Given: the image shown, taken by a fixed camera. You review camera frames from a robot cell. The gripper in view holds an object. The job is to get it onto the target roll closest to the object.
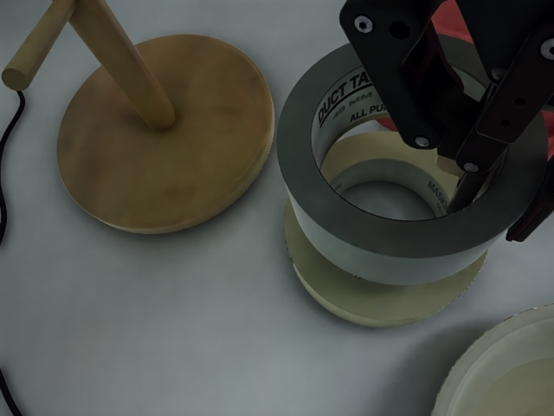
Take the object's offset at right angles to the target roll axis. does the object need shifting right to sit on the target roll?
no

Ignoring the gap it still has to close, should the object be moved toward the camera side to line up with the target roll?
Yes
